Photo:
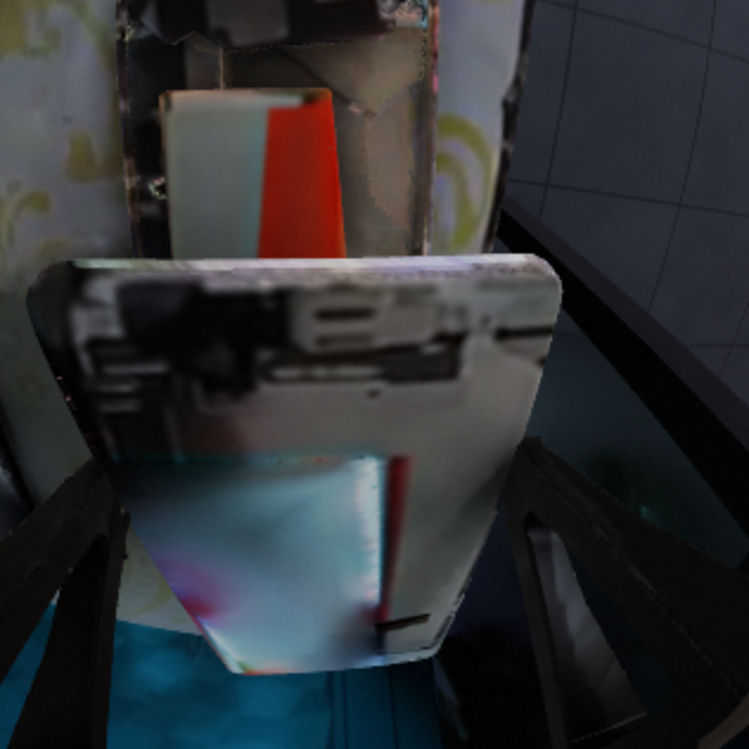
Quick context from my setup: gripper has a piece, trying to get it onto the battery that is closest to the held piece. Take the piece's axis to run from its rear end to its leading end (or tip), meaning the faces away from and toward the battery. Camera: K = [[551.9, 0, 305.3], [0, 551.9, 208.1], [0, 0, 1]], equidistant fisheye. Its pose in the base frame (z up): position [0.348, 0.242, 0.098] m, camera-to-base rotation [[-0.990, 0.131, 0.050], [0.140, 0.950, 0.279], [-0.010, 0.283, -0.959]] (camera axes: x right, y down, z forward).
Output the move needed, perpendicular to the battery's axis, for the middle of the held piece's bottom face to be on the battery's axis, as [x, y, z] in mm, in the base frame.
[5.6, -34.9, 0.0]
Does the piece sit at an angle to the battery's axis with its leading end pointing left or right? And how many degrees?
4 degrees left
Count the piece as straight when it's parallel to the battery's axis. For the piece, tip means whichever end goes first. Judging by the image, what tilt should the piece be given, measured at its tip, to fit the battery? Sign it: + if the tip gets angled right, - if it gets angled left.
4°
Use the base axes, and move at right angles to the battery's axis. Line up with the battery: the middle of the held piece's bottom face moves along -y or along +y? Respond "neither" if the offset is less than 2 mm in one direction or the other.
-y
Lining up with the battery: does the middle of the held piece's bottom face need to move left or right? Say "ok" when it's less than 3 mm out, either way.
Left
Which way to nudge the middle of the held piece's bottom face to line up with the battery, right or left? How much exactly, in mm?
12.2 mm left
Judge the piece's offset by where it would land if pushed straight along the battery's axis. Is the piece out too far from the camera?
Yes
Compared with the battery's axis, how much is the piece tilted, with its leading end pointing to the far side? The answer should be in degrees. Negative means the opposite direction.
-8
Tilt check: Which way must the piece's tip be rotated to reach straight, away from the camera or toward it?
The tip must be rotated 8° away from the camera.
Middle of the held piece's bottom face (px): [312, 557]
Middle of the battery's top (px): [272, 342]
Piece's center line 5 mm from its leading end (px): [313, 575]
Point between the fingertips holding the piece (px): [313, 480]
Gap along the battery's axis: 42.8 mm
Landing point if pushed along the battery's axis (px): [312, 441]
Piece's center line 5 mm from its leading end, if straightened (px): [312, 574]
